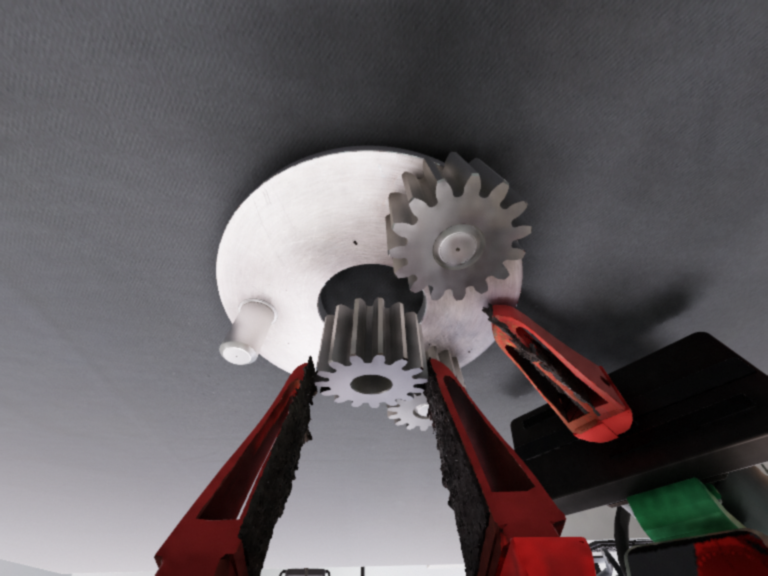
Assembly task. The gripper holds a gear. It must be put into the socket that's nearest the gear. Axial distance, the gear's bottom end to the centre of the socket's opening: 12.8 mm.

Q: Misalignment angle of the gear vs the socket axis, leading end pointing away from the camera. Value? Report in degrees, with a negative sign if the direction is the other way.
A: -7

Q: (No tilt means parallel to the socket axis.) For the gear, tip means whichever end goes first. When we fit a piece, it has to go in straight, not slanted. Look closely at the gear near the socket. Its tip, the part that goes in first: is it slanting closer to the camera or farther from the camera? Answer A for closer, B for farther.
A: A
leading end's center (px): (372, 330)
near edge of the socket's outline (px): (373, 264)
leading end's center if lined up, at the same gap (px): (372, 329)
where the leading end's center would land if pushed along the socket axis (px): (372, 310)
